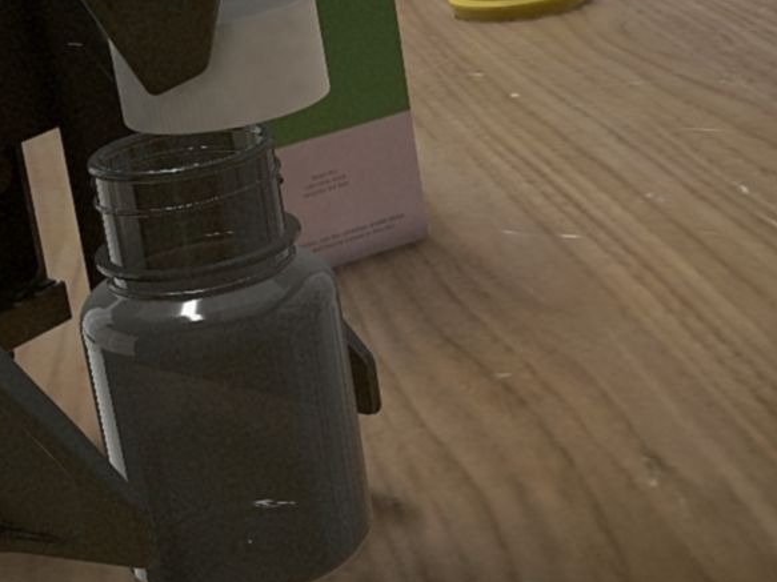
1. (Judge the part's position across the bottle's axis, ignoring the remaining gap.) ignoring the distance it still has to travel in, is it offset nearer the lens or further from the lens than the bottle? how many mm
further from the lens, 11 mm
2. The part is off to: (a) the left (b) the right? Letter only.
b
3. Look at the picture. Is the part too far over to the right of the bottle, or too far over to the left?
right
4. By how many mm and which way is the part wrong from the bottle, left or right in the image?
9 mm right
